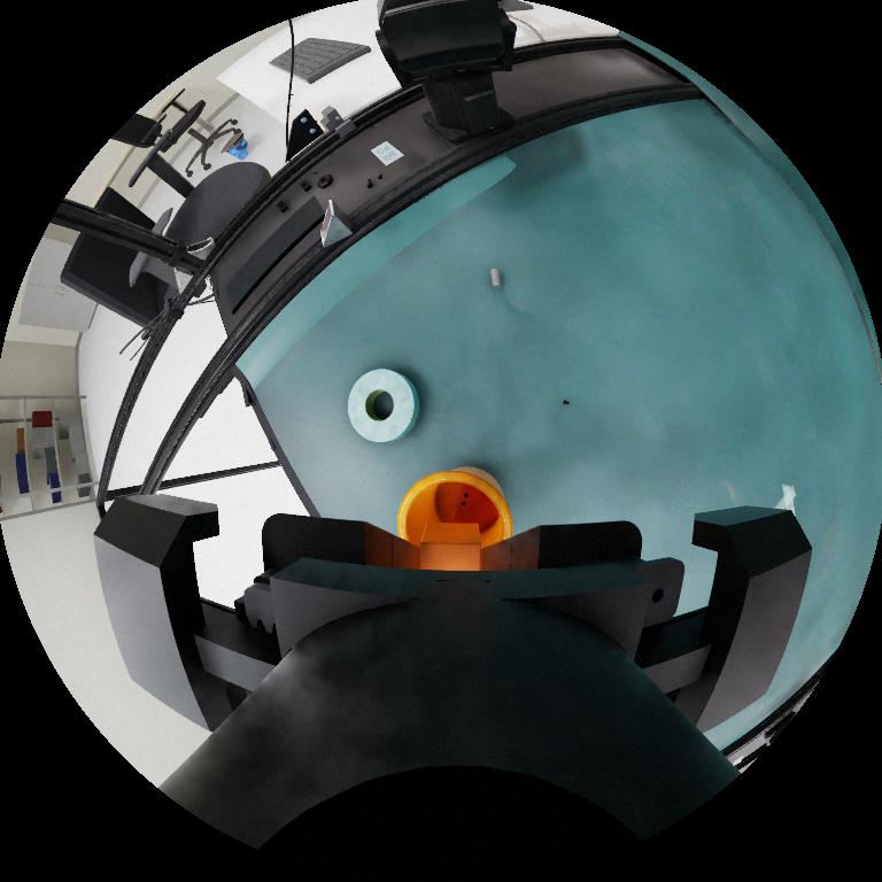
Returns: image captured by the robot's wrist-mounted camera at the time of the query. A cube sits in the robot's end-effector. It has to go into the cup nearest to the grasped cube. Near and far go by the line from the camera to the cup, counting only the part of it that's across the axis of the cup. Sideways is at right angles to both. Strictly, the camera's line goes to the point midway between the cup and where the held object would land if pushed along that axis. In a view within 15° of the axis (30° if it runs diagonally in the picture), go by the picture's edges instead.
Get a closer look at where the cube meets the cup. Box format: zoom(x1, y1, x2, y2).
zoom(350, 460, 560, 670)
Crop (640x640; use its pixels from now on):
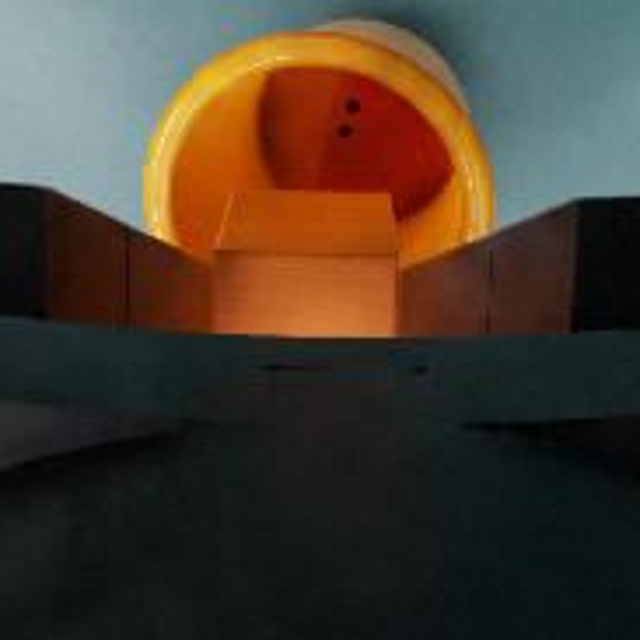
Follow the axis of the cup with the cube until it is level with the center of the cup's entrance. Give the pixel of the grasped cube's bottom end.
(312, 255)
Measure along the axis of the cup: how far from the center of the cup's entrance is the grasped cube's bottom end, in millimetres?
2 mm
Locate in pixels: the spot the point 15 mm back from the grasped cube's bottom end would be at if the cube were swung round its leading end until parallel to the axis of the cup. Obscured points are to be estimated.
(290, 298)
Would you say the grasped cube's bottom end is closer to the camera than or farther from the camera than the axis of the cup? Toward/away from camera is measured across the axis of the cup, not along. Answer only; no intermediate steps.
Farther
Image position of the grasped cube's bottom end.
(309, 261)
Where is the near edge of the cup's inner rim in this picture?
(380, 78)
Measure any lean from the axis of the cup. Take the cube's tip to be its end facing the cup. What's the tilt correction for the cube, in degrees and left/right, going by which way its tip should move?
9.4° right
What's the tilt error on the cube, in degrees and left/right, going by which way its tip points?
9.4° left
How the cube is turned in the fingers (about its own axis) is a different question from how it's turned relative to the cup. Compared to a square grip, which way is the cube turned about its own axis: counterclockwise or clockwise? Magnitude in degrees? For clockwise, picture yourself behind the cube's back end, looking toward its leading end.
0.6° counterclockwise
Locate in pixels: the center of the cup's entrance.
(311, 212)
